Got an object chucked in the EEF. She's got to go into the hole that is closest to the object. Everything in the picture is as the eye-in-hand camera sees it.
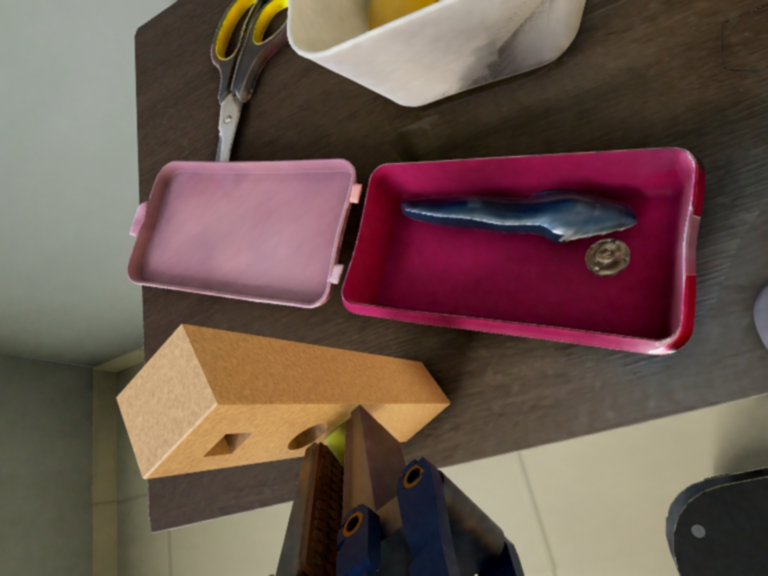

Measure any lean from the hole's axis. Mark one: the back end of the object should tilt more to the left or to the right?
left
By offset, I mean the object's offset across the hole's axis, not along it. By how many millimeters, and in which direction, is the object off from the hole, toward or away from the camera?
1.8 mm away from the camera
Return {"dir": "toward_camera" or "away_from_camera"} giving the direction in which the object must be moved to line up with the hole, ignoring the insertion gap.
{"dir": "toward_camera"}
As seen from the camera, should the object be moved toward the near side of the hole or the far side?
near
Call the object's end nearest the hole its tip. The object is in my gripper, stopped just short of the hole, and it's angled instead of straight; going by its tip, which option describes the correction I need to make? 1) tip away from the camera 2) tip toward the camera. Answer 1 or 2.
1
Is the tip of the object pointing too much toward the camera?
Yes
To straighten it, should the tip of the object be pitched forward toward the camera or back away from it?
The tip should be pitched back away from the camera.
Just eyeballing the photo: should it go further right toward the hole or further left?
It should go further left.
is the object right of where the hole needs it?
yes
